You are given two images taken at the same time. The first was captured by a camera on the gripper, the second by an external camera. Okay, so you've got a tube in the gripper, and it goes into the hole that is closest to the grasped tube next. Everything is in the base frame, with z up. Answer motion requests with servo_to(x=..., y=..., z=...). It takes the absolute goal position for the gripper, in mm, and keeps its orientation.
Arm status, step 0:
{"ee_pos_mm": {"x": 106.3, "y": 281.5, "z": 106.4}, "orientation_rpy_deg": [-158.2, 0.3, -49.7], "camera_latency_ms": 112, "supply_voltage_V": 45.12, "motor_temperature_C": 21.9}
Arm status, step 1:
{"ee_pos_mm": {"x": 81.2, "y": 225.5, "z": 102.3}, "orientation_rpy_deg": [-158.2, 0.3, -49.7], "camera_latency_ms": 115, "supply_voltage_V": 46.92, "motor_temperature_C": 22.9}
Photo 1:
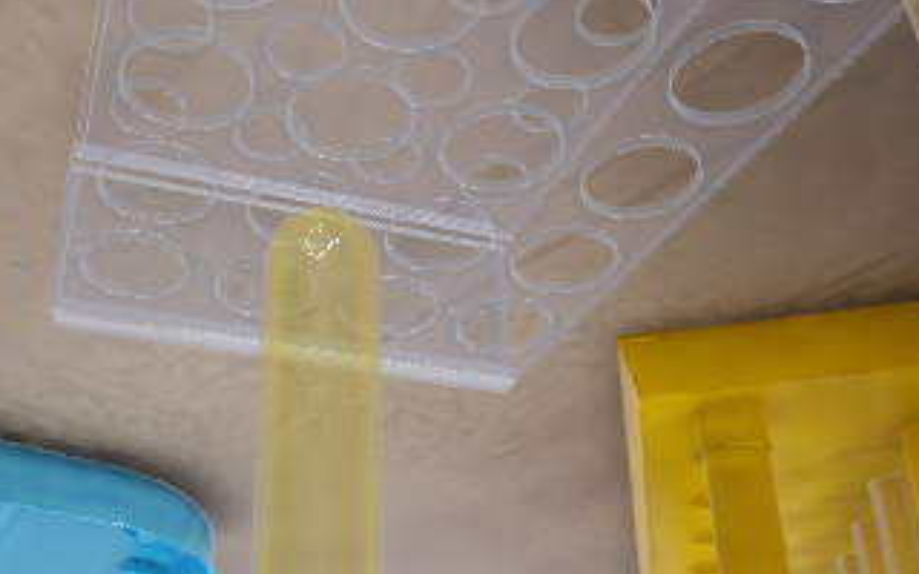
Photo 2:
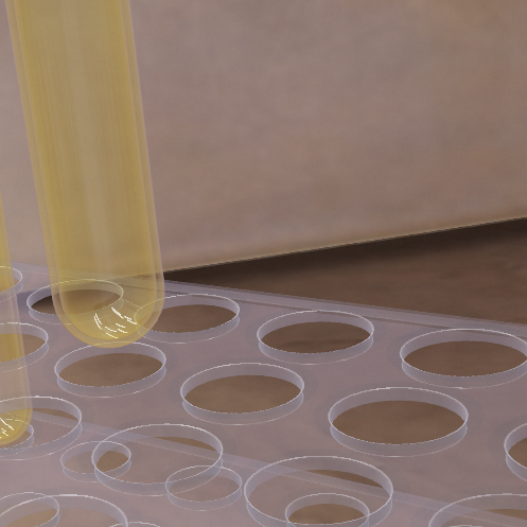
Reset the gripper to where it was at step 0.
servo_to(x=106.3, y=281.5, z=106.4)
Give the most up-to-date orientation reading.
[-158.2, 0.3, -49.7]
